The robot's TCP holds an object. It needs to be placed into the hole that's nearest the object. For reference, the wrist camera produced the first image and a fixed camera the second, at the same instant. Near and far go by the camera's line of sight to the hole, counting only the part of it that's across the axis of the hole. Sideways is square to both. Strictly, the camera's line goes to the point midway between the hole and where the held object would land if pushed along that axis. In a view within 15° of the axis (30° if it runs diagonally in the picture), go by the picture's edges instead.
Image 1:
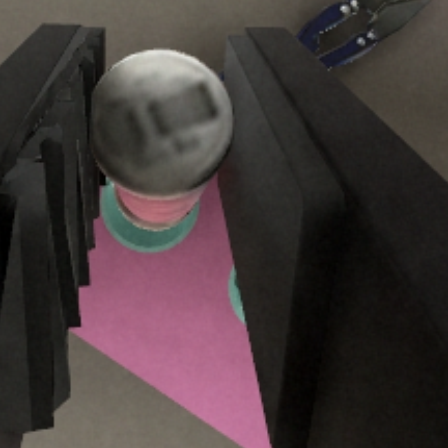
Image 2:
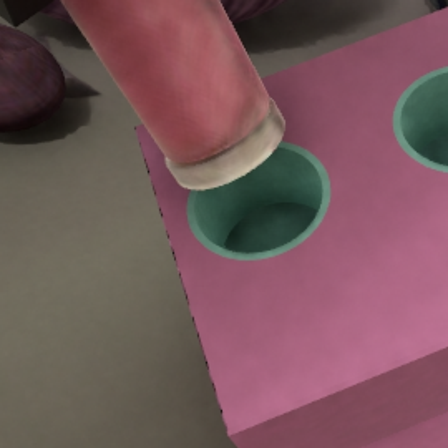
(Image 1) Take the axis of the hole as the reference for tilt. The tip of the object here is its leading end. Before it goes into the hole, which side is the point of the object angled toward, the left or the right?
It's angled toward the left.
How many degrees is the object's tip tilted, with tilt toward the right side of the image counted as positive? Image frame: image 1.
-4°
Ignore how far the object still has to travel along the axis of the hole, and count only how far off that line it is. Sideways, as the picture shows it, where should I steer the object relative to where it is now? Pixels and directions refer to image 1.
Further left
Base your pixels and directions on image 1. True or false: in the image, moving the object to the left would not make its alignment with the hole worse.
True
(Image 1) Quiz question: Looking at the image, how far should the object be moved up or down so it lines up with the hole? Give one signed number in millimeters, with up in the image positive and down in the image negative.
-5.8 mm
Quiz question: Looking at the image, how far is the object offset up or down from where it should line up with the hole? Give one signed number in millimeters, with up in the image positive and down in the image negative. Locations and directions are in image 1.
+5.8 mm
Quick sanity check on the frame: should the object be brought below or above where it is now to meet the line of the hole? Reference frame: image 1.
Below
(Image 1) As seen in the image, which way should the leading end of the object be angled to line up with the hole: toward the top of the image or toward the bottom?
top
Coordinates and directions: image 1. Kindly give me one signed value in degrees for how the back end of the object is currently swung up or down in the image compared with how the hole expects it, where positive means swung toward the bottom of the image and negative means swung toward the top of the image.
-22°
